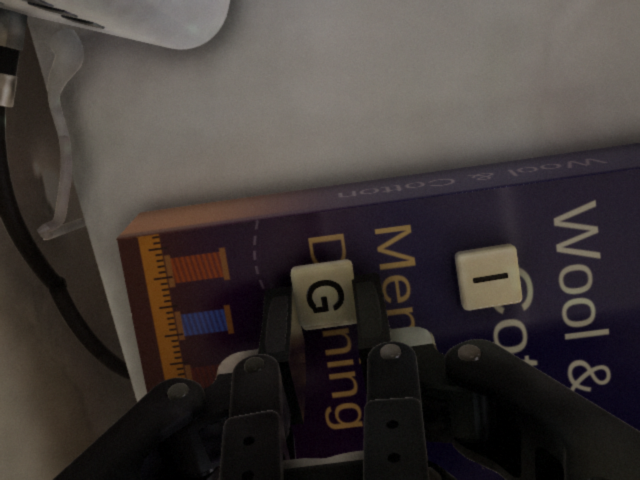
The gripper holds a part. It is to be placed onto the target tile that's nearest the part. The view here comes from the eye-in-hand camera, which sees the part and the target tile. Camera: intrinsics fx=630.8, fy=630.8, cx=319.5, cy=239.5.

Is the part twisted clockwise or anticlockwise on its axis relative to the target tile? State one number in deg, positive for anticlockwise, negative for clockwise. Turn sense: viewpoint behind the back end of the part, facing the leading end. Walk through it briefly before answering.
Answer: Across its leading end, its midline runs from (295, 295) to (355, 287)
Matched to the target tile, that would run from (295, 295) to (355, 287)
So it's rolled about 0°
Final answer: 0
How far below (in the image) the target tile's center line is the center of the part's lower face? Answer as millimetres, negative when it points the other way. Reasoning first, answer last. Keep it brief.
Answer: Leading end at (325, 291), target tile at (326, 299)
Gap along the axis ≈ 5.9 mm
Pushed straight on, it lands at (325, 286)
Its miss has a component of 12.8 px toward the top of the picture
Scale that way ≈ 3.0 px/mm
Offset = 12.8 / 3.0 = 4.3 mm
Final answer: -4.3
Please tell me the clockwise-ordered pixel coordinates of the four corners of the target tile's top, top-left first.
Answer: (292, 274), (352, 266), (360, 324), (302, 332)
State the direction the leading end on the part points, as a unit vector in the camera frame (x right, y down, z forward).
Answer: [0.02, -0.26, 0.97]
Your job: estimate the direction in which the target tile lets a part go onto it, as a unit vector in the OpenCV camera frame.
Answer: [0.04, -0.16, 0.99]
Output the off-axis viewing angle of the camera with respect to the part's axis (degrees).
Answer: 19
